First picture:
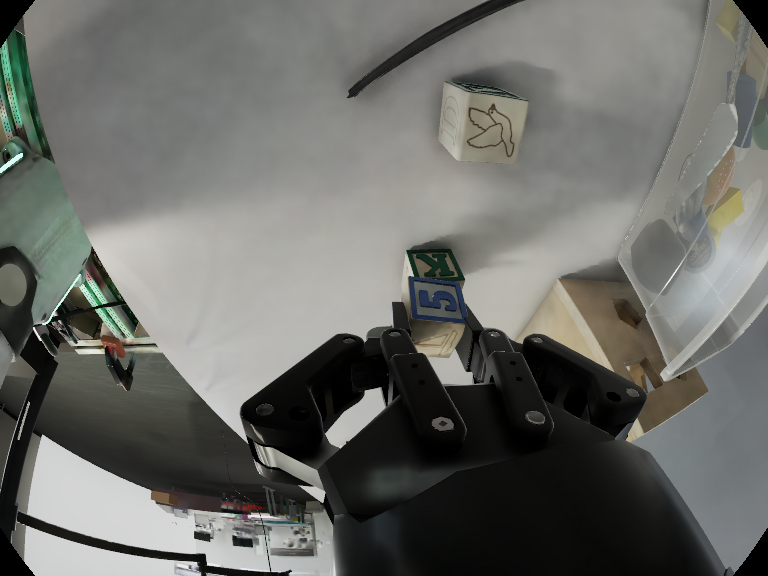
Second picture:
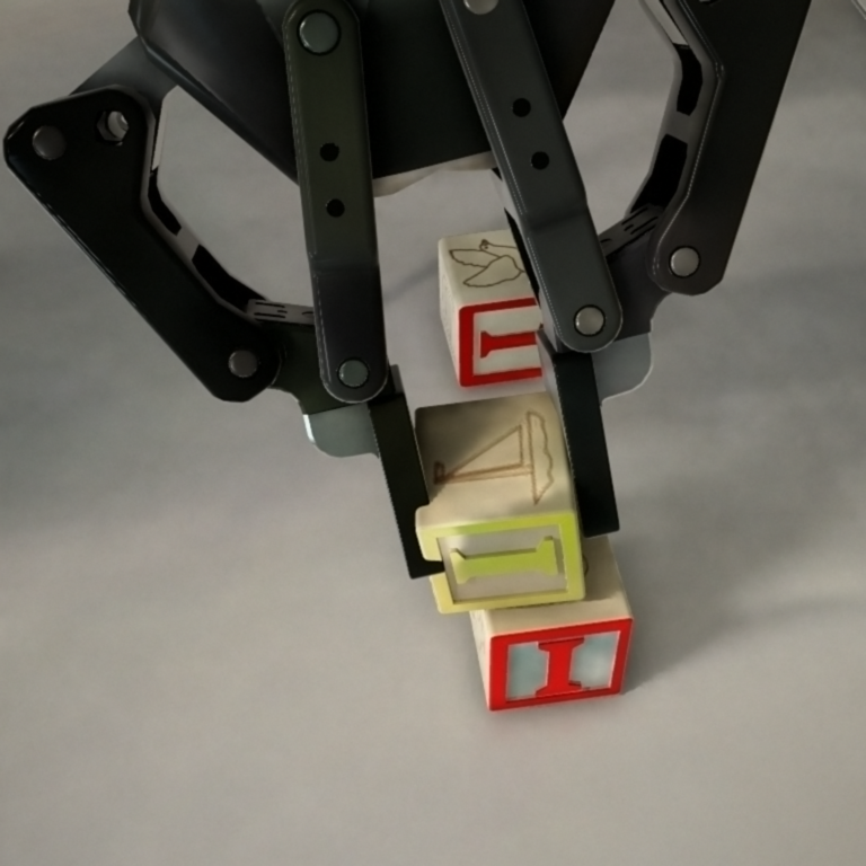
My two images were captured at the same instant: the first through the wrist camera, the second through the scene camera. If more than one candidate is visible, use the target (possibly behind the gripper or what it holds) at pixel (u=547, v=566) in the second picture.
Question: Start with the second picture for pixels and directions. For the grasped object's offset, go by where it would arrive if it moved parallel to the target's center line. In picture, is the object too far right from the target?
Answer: No
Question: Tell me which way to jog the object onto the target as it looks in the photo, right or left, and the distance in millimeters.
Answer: Right, 8.5 millimeters
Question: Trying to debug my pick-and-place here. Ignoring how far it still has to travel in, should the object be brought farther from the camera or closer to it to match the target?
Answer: Closer
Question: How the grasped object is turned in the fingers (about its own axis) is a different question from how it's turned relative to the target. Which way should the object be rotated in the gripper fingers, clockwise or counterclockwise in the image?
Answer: Counterclockwise
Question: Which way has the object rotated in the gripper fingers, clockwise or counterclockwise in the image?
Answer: Clockwise
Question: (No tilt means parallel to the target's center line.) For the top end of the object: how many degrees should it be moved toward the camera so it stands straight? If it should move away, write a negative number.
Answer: -2°
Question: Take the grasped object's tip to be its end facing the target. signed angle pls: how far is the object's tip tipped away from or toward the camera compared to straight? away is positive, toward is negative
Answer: +2°
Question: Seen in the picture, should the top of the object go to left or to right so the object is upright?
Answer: right
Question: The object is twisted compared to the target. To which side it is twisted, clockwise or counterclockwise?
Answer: Clockwise
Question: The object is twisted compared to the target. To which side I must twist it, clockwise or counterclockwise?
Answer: Counterclockwise
